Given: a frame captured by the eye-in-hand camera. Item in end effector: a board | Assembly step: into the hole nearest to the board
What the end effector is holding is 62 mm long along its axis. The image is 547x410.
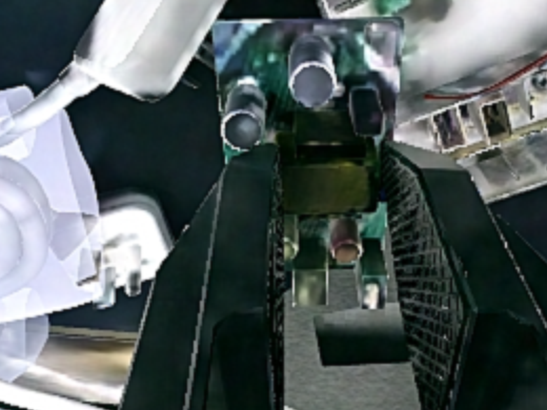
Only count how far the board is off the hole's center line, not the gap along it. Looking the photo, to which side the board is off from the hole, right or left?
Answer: Left
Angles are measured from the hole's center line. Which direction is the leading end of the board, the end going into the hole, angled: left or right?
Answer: left
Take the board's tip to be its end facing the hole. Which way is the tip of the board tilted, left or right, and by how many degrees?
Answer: Left, 6 degrees
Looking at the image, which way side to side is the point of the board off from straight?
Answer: Left
